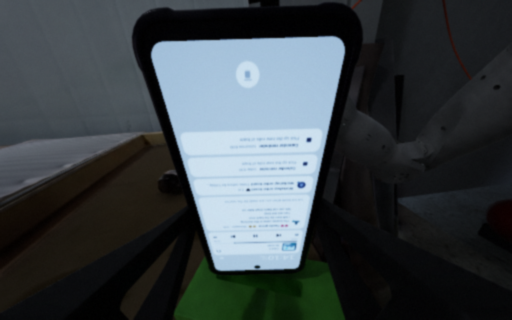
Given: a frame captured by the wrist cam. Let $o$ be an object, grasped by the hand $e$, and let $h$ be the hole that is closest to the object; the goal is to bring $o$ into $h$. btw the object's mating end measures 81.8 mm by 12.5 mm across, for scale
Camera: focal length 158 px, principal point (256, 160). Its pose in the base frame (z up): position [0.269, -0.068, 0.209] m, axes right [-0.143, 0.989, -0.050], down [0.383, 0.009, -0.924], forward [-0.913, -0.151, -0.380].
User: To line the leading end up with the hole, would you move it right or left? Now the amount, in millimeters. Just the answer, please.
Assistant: 0.3 mm left
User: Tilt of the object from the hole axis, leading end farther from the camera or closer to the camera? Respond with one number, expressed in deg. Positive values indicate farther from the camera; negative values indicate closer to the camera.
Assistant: 8
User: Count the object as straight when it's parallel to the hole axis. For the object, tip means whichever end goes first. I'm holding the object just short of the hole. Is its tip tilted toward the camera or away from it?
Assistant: Away from the camera.
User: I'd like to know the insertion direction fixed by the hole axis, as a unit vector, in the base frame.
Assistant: [0.00, 0.00, -1.00]
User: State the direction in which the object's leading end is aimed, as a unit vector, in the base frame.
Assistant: [-0.14, -0.04, -0.99]
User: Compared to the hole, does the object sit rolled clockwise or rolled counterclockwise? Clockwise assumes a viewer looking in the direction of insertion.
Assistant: Counterclockwise
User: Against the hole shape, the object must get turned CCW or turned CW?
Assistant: CW
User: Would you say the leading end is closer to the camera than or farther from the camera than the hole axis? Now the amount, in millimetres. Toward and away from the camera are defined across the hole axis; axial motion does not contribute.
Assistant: 1.7 mm closer
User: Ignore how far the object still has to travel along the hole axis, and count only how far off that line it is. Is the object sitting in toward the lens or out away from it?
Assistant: in
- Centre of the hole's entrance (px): (257, 279)
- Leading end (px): (257, 268)
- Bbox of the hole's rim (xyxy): [215, 265, 303, 298]
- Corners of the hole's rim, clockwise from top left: (220, 265), (302, 281), (303, 298), (215, 278)
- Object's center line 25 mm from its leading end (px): (256, 252)
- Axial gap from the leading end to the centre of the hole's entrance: 18.8 mm
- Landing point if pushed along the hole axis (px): (258, 281)
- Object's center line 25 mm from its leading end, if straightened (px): (256, 248)
